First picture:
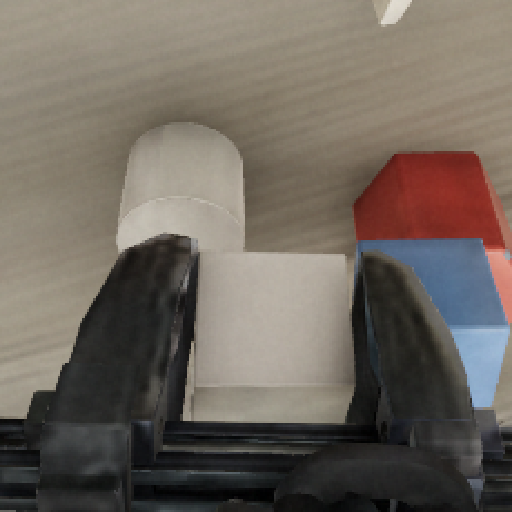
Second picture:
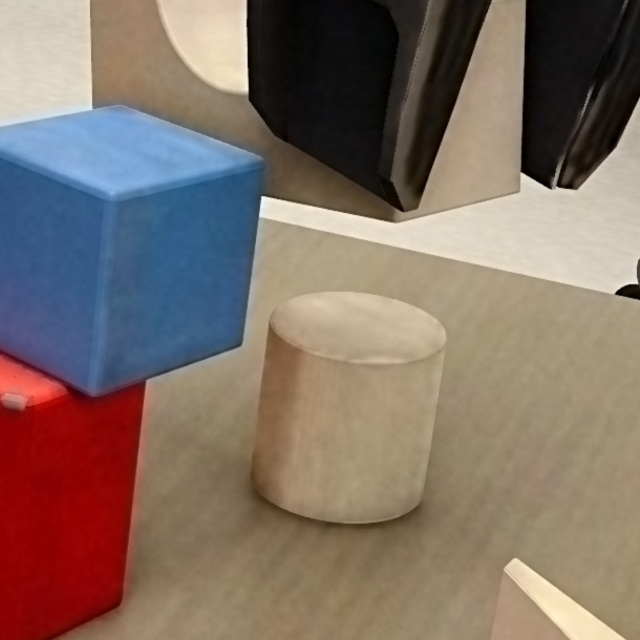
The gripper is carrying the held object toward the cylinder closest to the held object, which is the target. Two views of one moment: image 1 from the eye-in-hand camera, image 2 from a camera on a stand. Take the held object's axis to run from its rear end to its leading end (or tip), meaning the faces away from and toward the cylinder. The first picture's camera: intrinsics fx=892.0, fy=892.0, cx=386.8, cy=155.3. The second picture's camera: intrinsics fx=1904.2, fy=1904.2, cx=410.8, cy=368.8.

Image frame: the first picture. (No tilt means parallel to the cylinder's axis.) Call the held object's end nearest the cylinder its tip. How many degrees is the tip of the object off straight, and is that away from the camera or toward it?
10°, toward the camera
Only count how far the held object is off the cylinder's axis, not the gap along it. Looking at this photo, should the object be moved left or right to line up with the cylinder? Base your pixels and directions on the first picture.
It should be moved left.
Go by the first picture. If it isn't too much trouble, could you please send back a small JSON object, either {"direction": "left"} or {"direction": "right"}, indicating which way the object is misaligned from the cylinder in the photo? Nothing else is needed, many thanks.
{"direction": "right"}
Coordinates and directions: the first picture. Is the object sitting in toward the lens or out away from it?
out
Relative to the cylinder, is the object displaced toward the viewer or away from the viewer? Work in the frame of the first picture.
Away from the viewer
